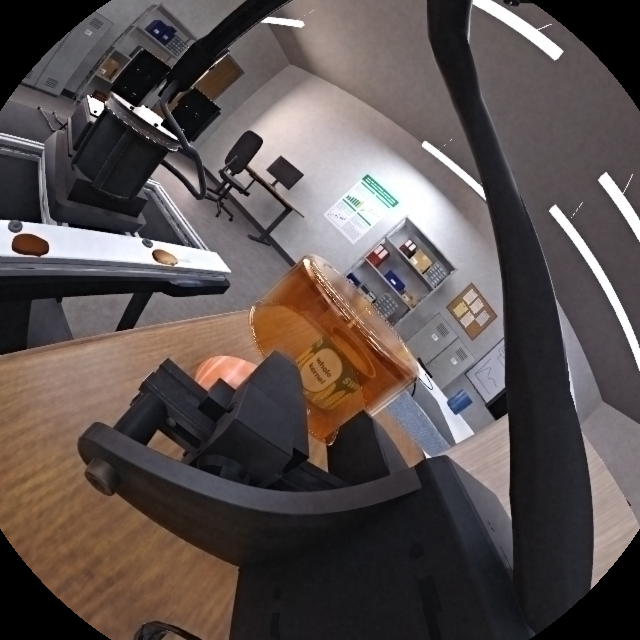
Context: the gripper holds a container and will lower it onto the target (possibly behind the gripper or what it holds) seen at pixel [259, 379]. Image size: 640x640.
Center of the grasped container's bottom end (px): (313, 359)
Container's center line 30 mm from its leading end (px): (356, 322)
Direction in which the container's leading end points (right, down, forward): [-0.70, 0.66, 0.28]
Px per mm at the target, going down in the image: 1.7
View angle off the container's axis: 67°
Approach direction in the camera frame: [-0.71, 0.66, 0.25]
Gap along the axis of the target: 34.8 mm
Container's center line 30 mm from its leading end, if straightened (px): (356, 322)
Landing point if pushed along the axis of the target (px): (271, 396)
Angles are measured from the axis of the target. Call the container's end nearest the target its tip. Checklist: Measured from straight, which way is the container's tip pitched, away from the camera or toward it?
The tip is pitched 2° away from the camera.
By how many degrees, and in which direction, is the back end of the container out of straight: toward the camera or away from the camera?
2°, toward the camera
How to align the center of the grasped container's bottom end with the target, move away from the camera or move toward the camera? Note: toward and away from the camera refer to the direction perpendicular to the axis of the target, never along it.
Away
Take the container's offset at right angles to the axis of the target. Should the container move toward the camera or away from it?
away
